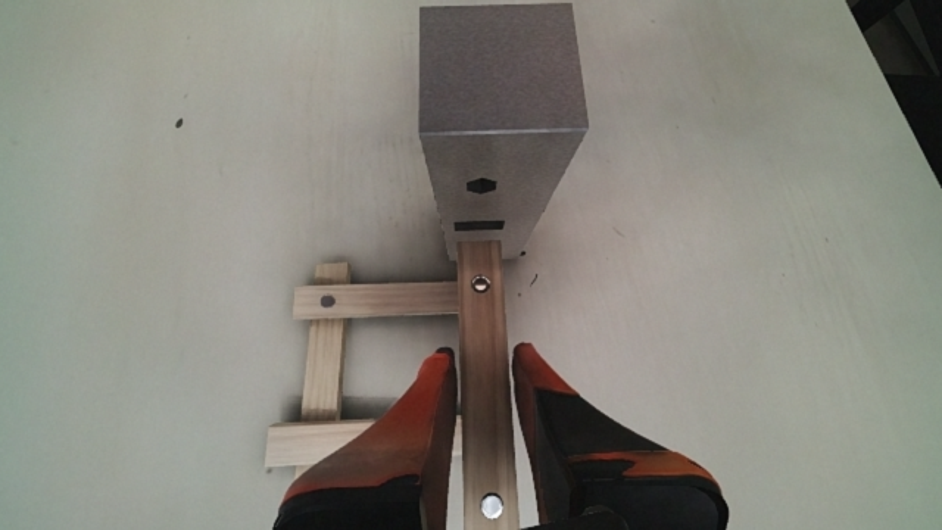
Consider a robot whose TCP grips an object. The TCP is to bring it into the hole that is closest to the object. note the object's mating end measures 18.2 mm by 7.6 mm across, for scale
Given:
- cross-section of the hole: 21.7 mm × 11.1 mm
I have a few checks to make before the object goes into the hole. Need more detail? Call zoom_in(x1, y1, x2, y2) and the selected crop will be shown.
zoom_in(340, 180, 560, 400)
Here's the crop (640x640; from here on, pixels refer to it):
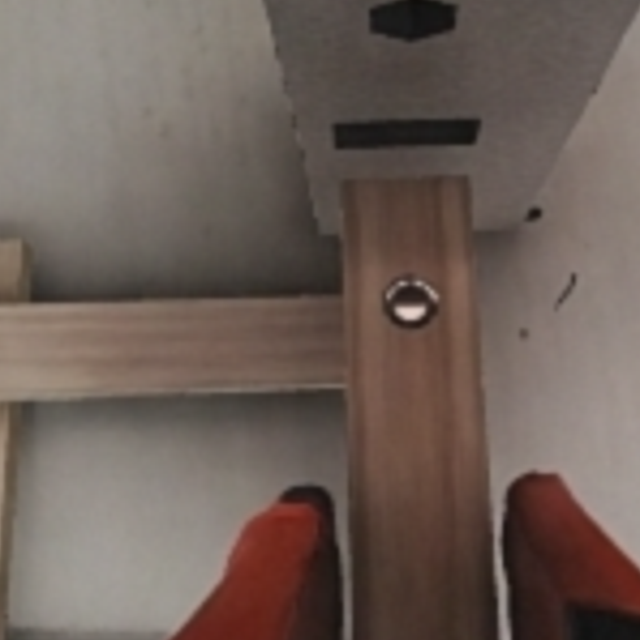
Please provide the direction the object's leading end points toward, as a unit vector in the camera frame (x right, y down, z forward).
[-0.04, -0.96, 0.27]
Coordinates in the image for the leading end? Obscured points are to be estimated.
(404, 185)
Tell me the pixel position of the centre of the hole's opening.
(405, 134)
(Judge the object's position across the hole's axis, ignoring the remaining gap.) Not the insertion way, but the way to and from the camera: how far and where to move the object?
3 mm farther from the camera
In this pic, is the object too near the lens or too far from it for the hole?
Too near
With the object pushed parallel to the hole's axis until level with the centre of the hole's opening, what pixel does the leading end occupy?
(401, 126)
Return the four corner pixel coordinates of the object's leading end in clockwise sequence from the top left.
(339, 178), (469, 174), (465, 191), (341, 196)
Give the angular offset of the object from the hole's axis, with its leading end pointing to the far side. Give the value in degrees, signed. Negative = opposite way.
2
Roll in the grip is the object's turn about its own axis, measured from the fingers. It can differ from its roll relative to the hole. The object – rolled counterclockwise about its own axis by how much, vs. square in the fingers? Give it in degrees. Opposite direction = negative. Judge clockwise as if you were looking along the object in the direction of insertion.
-2
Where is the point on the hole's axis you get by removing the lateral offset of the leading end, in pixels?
(407, 192)
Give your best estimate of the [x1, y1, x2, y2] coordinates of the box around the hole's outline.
[330, 117, 482, 149]
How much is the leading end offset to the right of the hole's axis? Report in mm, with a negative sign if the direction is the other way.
-1
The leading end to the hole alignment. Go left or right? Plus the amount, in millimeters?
1 mm right
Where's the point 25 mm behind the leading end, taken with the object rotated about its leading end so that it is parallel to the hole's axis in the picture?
(411, 358)
